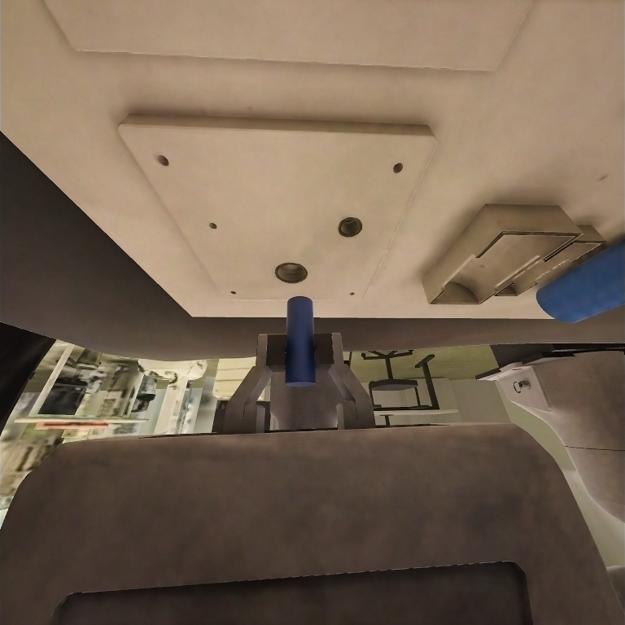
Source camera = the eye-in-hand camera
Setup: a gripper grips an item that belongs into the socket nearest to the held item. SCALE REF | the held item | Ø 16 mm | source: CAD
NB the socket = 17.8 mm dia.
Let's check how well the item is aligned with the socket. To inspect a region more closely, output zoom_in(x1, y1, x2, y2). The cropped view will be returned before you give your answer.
zoom_in(230, 240, 400, 410)
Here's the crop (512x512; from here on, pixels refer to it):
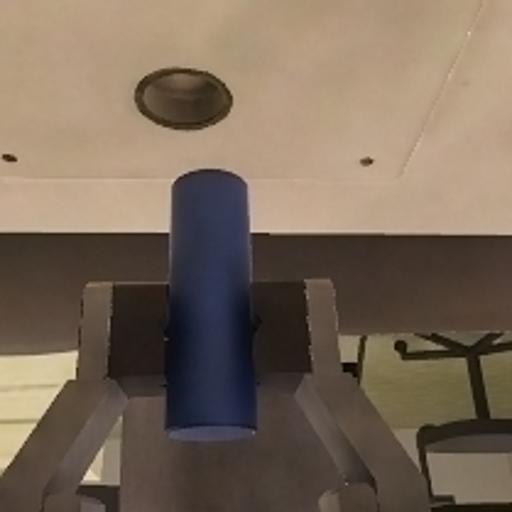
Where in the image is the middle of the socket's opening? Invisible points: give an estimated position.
[184, 101]
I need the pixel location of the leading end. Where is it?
[209, 187]
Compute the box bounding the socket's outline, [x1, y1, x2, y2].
[143, 74, 224, 125]
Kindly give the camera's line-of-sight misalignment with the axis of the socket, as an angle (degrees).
52
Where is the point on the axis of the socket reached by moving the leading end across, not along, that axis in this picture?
[180, 183]
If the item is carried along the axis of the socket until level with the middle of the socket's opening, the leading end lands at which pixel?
[211, 106]
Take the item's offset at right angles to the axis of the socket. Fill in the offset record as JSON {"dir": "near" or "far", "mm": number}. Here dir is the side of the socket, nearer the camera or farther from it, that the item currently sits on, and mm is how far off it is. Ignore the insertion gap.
{"dir": "far", "mm": 1.4}
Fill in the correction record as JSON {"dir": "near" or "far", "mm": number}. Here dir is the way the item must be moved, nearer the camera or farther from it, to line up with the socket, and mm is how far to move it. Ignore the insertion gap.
{"dir": "near", "mm": 1.4}
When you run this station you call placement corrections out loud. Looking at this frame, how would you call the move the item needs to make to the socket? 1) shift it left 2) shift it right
1
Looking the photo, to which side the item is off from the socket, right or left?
Right
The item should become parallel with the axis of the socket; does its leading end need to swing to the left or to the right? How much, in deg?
1° right
